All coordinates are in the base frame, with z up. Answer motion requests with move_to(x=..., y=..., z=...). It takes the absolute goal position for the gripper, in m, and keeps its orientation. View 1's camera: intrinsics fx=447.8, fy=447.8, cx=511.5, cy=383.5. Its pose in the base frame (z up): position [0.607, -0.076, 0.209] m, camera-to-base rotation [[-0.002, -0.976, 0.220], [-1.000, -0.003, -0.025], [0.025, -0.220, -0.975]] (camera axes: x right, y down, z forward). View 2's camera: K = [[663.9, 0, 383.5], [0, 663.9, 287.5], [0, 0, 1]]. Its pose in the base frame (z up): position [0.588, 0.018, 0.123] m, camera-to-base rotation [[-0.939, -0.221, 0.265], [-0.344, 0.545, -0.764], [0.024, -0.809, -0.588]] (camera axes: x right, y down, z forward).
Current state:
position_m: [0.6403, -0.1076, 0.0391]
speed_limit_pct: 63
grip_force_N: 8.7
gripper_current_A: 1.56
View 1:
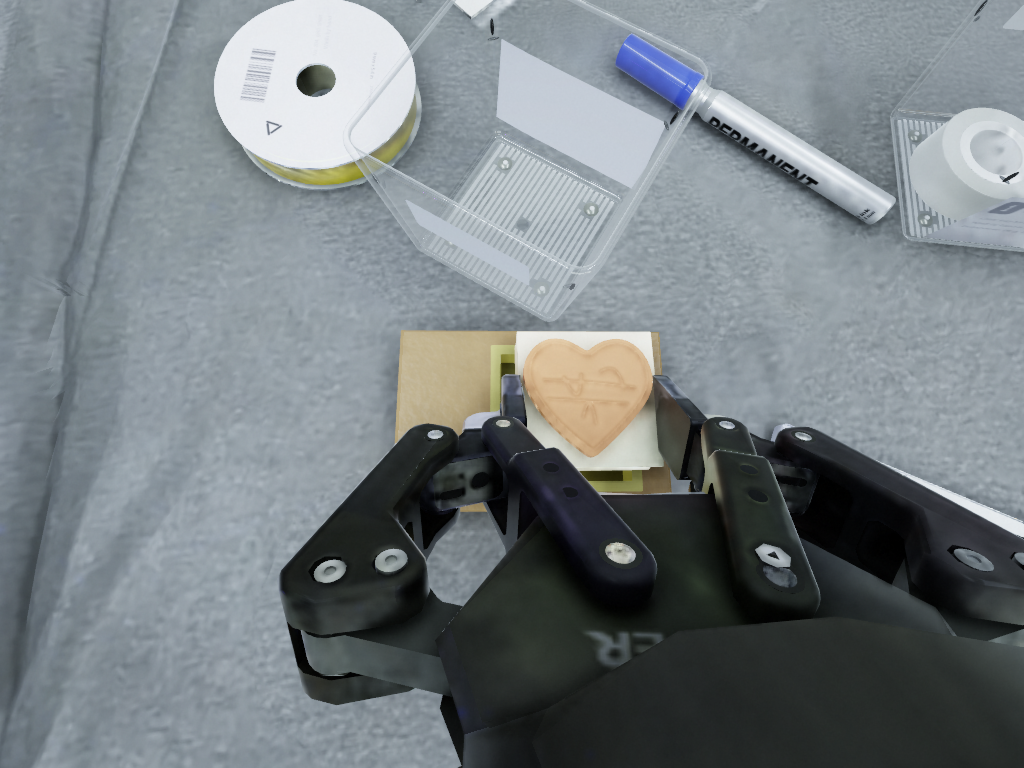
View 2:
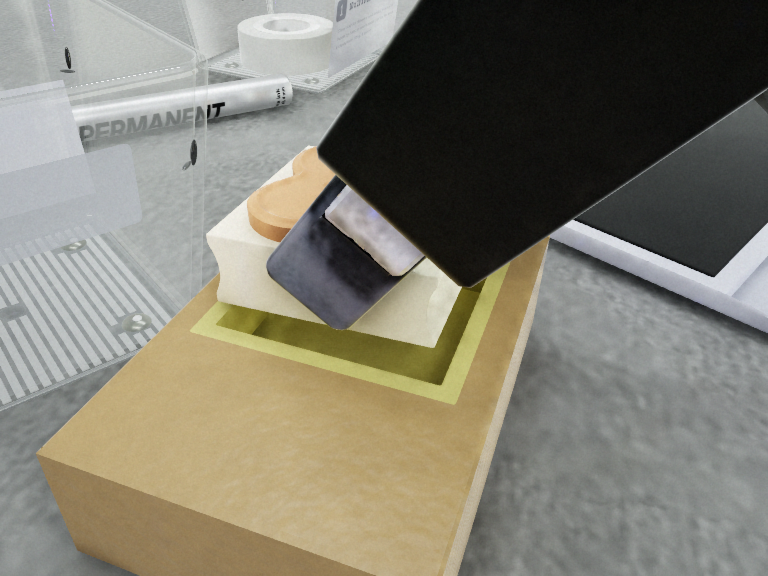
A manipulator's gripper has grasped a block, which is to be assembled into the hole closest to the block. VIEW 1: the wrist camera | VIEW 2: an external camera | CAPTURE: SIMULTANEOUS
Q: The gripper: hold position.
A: move_to(x=0.6403, y=-0.1076, z=0.0391)
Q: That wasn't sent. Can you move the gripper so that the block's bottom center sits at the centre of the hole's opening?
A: move_to(x=0.6368, y=-0.1019, z=0.0372)
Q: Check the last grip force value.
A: 8.7 N
